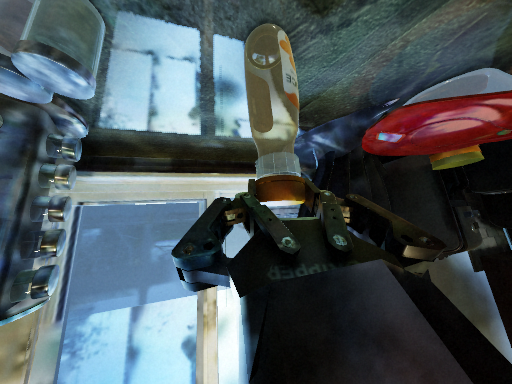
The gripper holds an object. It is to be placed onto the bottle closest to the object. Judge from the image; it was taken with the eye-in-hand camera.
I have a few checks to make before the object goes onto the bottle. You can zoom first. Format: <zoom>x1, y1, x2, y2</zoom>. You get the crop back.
<zoom>220, 130, 320, 230</zoom>
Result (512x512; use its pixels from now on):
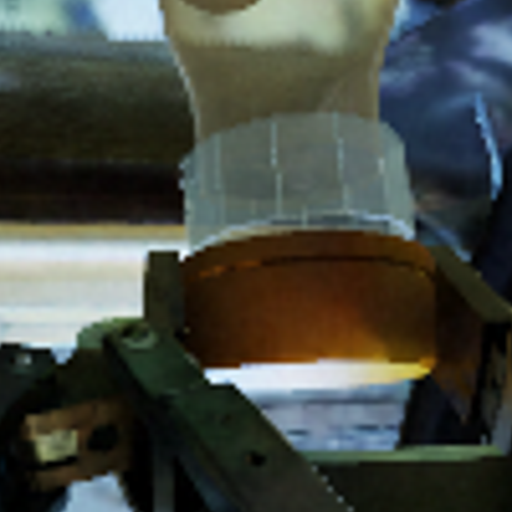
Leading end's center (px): (299, 267)
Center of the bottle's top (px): (298, 250)
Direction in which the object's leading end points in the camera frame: [-0.02, -0.98, 0.20]
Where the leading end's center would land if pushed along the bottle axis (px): (297, 250)
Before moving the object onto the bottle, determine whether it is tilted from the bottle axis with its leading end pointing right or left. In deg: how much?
3° right
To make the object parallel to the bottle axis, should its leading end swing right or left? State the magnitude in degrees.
3° left
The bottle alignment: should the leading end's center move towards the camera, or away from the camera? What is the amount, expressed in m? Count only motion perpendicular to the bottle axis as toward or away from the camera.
Unclear from this view: probably between 0.0070 m towards and 0.0100 m away. I'd look again from closer, or from another side.
